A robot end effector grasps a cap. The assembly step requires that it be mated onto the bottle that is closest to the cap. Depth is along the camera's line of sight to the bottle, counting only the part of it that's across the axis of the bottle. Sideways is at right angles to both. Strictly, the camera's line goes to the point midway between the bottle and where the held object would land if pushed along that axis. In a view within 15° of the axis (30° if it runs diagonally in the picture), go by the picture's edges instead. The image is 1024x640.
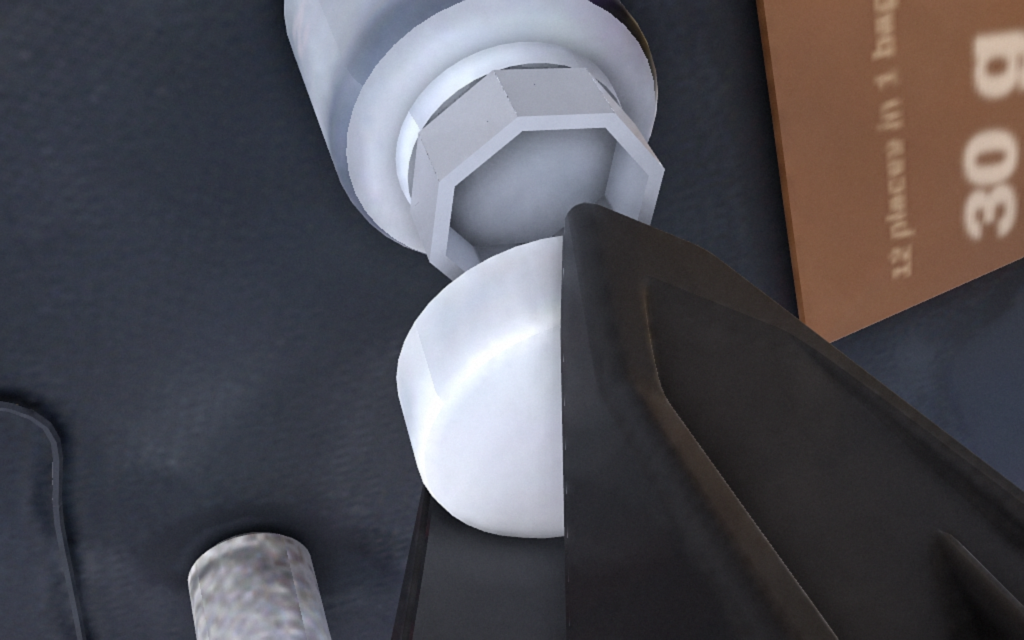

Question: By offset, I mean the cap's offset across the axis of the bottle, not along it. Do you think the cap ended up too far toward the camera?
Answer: No
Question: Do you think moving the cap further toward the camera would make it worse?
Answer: No
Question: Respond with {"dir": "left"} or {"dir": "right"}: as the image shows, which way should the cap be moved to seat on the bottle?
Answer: {"dir": "right"}
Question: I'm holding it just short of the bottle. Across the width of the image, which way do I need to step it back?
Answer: To the right.
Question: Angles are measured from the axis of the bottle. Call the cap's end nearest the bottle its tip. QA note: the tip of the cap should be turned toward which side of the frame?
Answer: Left
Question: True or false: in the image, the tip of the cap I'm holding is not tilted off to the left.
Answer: True
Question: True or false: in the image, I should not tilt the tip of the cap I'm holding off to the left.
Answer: False
